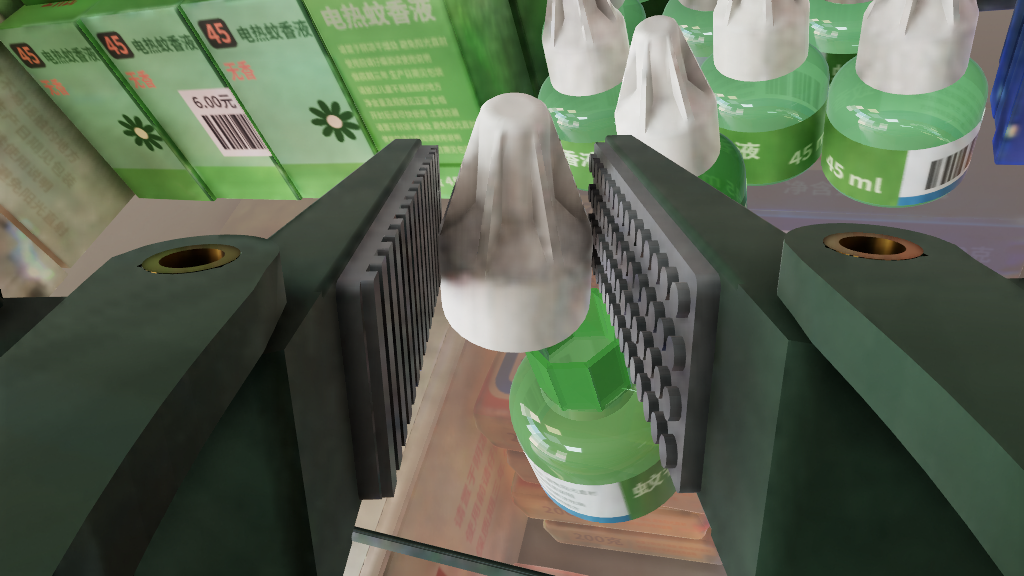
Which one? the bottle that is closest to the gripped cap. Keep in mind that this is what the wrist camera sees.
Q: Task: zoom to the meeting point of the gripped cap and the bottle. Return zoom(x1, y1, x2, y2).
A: zoom(210, 0, 770, 560)
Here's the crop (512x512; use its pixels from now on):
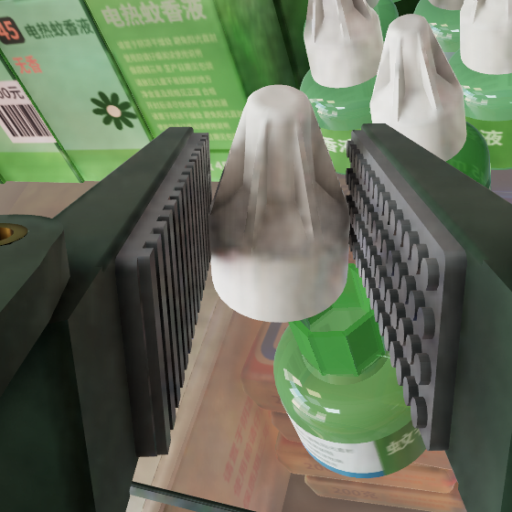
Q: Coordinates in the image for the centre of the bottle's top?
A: x=331, y=298
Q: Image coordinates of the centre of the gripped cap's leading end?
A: x=279, y=272
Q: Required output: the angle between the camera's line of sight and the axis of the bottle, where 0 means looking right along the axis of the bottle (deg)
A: 38.6°
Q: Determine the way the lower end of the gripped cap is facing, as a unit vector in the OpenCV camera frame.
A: [0.01, 0.72, 0.70]
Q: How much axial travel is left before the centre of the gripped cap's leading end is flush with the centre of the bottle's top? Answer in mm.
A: 17 mm
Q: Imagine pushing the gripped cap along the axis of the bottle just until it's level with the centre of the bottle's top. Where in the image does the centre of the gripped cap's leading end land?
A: x=298, y=319
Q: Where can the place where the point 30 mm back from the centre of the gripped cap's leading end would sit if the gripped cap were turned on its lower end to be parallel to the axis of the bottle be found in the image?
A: x=235, y=159
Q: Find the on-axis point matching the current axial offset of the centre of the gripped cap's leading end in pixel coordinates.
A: x=315, y=249
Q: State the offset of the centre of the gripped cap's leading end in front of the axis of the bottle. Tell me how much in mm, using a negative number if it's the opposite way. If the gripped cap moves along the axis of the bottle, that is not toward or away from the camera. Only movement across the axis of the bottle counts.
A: +3
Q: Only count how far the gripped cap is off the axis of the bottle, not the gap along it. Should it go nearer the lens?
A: No
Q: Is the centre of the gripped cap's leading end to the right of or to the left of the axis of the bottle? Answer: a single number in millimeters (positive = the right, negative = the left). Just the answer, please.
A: -8
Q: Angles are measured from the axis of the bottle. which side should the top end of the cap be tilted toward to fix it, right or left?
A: left
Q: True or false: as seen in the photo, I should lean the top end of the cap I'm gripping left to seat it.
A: True
